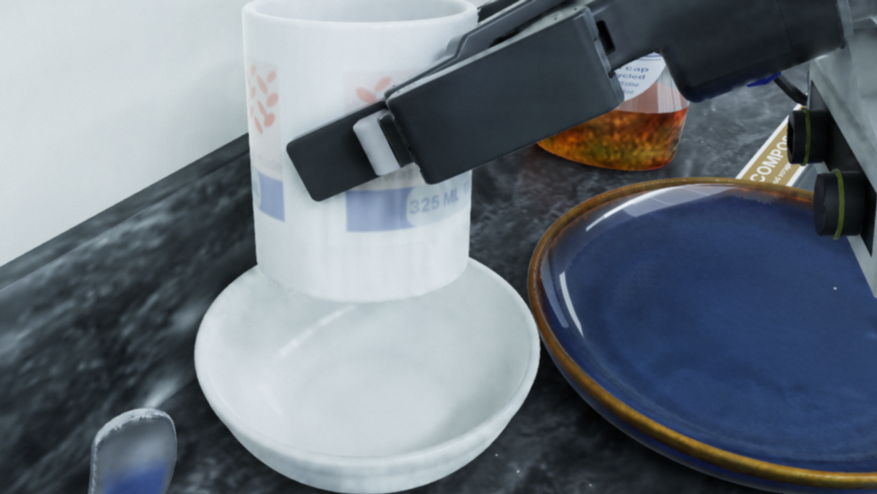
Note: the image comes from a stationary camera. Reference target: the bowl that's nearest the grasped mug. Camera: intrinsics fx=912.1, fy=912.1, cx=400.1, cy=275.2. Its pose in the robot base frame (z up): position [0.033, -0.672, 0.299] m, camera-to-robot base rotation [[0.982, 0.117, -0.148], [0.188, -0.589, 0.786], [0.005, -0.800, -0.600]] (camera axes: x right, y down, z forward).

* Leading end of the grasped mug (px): [363, 259]
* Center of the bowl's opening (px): [367, 332]
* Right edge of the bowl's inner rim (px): [529, 328]
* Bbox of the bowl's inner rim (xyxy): [204, 241, 530, 453]
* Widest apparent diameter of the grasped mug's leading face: 209 px
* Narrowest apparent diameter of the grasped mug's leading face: 82 px
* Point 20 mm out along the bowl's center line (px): [366, 294]
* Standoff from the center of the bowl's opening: 3.7 cm
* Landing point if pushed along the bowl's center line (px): [364, 332]
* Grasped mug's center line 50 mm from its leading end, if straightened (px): [360, 145]

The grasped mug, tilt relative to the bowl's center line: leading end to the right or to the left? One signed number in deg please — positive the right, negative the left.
-1

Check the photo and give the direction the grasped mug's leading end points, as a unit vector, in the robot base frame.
[0.04, -0.22, -0.98]

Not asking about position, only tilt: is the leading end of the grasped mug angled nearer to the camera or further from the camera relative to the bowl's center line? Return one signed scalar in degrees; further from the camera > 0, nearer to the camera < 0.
-13

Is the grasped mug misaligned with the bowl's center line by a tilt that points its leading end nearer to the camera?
Yes

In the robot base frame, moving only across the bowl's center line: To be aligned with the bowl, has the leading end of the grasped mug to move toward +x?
Yes

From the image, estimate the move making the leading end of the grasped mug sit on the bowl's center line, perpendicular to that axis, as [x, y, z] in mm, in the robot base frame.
[1.1, 0.4, 0.0]
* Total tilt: 13 degrees
